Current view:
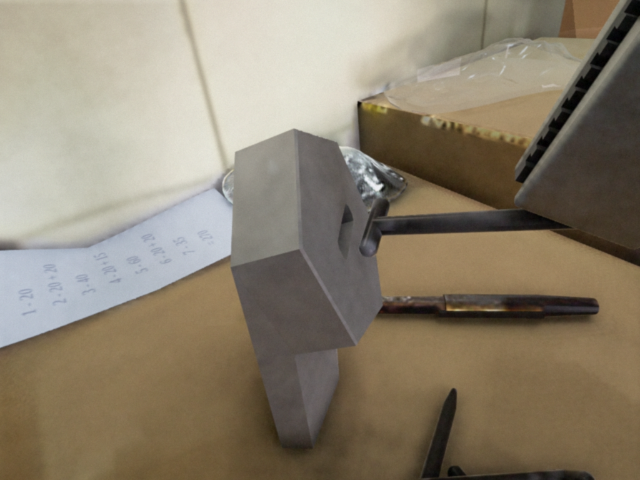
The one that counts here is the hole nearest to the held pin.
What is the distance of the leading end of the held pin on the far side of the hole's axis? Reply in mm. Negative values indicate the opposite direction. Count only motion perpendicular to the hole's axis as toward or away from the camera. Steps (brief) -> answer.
Leading end at x=366, y=227, hole at x=346, y=230
Gap along the axis ≈ 6.9 mm
Pushed straight in, it lands at x=343, y=233
Its miss has a component of 3.7 px towards the camera
Scale that way ≈ 1.11 px/mm
Offset = 3.7 / 1.11 = 3.3 mm
=> -3.3
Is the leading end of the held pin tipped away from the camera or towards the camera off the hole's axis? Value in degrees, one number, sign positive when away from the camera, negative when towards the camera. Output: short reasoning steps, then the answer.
If it were straight, the held pin would be seen about 75° from end-on
It's seen about 68° from end-on
Its rear end leans 75 - 68 = 7° towards the camera, so its leading end points away from the camera
=> +7
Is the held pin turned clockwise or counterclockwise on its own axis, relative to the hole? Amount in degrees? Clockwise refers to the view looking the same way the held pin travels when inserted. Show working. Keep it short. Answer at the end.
Across its leading end, its midline runs from x=357, y=255 to x=374, y=201
Matched to the hole, that would run from x=355, y=250 to x=375, y=206
So it's rolled about 9° counterclockwise
=> counterclockwise, 9°
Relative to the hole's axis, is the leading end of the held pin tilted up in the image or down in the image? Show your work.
Leading end at x=366, y=227
30 mm back along its center line: x=487, y=221
If it were straight, that would be at x=484, y=195
The difference has a component of 25.4 px down in the image
At about 4.24 px/mm, that's 25.4 / 4.24 = 6.0 mm
Its rear end leans asin(6.0 / 30) = 12° that way, so its leading end points up in the image
=> up
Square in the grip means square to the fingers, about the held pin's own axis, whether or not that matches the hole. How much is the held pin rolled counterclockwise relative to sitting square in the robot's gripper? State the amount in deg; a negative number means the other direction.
+10
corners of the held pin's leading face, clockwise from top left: x=372, y=196, x=376, y=207, x=360, y=260, x=355, y=249
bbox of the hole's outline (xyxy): [337, 204, 353, 258]
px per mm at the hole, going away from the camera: 1.1
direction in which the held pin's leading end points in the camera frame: [-0.88, 0.03, 0.48]
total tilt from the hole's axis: 14°
